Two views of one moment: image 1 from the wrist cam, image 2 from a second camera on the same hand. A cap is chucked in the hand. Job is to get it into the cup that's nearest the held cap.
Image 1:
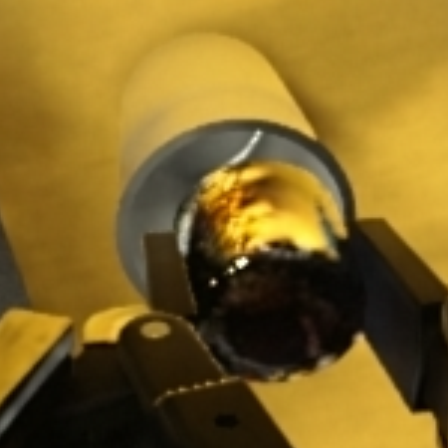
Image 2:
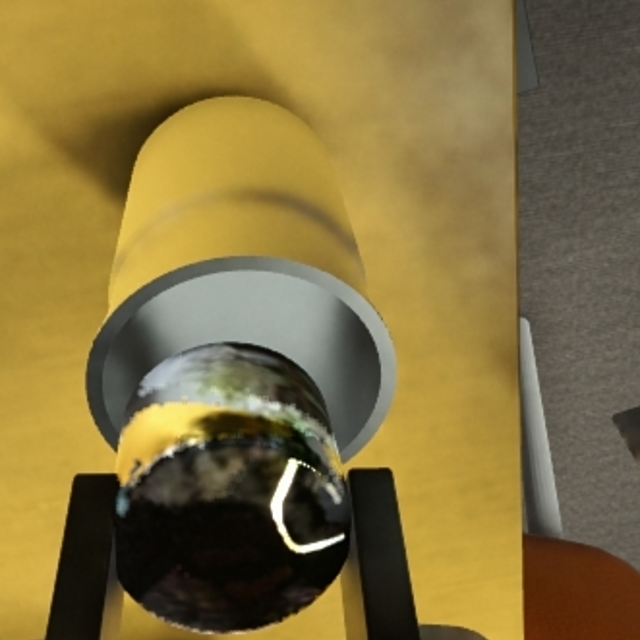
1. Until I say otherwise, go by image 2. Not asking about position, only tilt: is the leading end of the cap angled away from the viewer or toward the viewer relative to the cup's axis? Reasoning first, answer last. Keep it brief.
If it were straight, the cap would be seen about 43° from end-on
It's seen about 34° from end-on
Its back end leans 43 - 34 = 9° toward the viewer, so its leading end points away from the viewer
So: Away
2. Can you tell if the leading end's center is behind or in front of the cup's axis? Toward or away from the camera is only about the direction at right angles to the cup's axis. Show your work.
Image 2: leading end at (226, 431), cup at (244, 384)
Image 1: leading end at (254, 227), cup at (235, 228)
Let g be the gap along the axis, d the offset away from image 2's camera, and s the offset to the right in image 2
s ≈ -3.5 mm
In image 2 it looks 8.3 mm out along the axis: 0.64 g + 0.77 d + 0.01 s = 8.3
In image 1 it looks 0.8 mm out along the axis: 0.5 g - 0.85 d - 0.17 s = 0.8
Solving: g = 7.8 mm, d = 4.3 mm
So: Behind
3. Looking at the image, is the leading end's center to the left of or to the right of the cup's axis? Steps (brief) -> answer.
Leading end at (226, 431), cup at (244, 384)
Gap along the axis ≈ 7.7 mm
Pushed straight in, it lands at (225, 403)
Its miss has a component of 18.8 px to the left
Scale that way ≈ 5.34 px/mm
Offset = 18.8 / 5.34 = 3.5 mm
So: Left
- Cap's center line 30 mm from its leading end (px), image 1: (275, 320)
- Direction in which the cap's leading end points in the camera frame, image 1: [-0.01, -0.53, 0.85]
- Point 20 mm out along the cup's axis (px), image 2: (247, 461)
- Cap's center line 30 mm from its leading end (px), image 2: (234, 545)
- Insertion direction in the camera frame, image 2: [-0.10, -0.52, 0.85]
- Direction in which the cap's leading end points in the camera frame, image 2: [-0.13, -0.39, 0.91]
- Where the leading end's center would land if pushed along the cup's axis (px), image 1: (249, 211)
